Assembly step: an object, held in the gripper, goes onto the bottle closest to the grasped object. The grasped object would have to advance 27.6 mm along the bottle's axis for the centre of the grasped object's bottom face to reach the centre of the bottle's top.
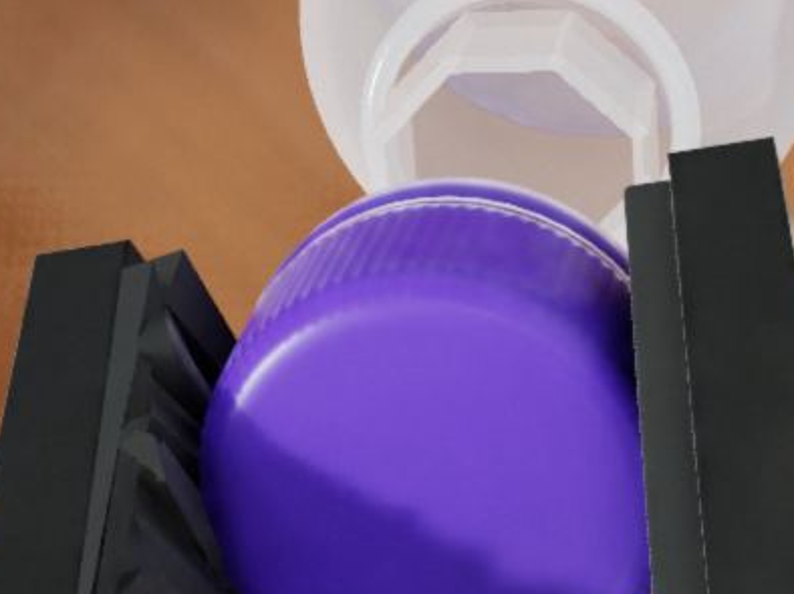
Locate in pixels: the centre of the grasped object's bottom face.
(466, 377)
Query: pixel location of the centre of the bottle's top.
(509, 190)
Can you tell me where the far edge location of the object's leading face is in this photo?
(414, 558)
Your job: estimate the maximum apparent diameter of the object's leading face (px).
434
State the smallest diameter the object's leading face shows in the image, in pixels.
387
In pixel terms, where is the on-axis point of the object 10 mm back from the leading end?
(446, 450)
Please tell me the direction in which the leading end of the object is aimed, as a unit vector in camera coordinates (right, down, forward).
[0.12, -0.27, 0.96]
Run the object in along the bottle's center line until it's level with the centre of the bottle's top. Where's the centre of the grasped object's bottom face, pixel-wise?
(508, 223)
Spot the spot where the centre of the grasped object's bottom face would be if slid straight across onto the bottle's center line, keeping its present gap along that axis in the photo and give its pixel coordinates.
(467, 338)
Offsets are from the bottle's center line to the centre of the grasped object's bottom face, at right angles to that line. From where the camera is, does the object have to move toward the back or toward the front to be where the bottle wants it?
front
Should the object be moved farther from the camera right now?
No
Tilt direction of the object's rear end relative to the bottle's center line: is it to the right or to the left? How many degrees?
0.2° right
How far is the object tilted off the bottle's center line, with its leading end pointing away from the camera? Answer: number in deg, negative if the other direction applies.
-0.7
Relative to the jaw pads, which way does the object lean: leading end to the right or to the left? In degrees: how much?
0.4° left
